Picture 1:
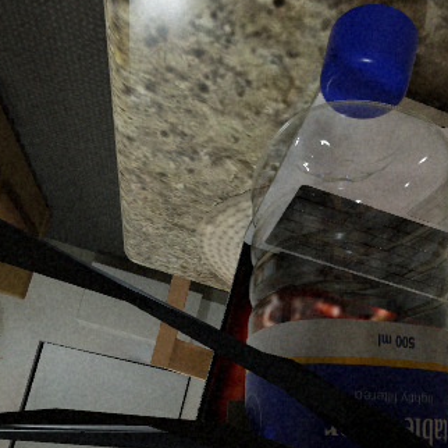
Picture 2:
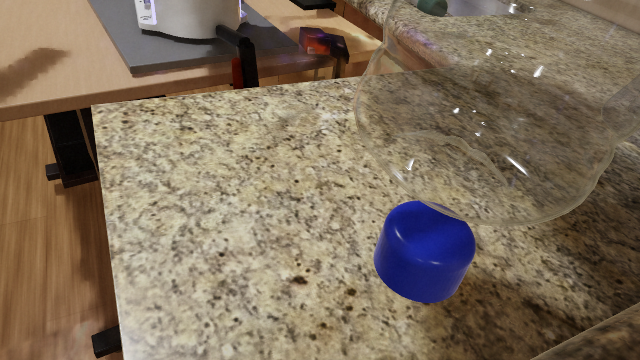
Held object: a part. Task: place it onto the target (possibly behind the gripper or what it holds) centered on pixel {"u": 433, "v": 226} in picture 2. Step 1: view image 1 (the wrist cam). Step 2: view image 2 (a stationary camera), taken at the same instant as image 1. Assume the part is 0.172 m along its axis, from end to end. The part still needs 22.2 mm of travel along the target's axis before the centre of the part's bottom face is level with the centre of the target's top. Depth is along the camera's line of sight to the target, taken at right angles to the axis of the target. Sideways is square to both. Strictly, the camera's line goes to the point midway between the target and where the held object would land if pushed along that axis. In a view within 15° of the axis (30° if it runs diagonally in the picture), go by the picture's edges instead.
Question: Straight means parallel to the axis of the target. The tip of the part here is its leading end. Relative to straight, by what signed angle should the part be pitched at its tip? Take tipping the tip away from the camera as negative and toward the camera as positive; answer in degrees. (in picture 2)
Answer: -10.2°
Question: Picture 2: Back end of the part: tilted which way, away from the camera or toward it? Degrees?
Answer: Away from the camera, 10.2°
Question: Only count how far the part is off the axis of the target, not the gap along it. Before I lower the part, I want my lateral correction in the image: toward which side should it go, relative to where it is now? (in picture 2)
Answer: The right.
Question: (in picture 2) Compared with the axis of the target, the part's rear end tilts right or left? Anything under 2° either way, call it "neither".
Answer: right
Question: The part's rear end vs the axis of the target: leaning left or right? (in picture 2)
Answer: right
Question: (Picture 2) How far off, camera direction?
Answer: 0.8 mm too far from the camera.
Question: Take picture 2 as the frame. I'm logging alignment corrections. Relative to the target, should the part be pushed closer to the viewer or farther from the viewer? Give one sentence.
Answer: It should be pushed closer to the viewer.
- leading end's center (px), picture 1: (346, 148)
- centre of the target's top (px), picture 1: (360, 95)
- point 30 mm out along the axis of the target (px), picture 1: (341, 174)
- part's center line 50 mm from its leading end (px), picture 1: (343, 292)
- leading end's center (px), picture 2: (446, 169)
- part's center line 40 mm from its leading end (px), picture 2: (522, 36)
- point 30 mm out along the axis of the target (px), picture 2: (465, 153)
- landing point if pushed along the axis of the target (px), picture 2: (425, 221)
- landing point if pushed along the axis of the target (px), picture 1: (361, 89)
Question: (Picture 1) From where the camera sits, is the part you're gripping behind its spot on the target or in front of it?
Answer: In front
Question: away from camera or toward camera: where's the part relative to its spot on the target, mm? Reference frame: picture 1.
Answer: toward camera, 3.0 mm
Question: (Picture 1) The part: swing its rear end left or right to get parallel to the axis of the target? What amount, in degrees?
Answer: left, 11.7°
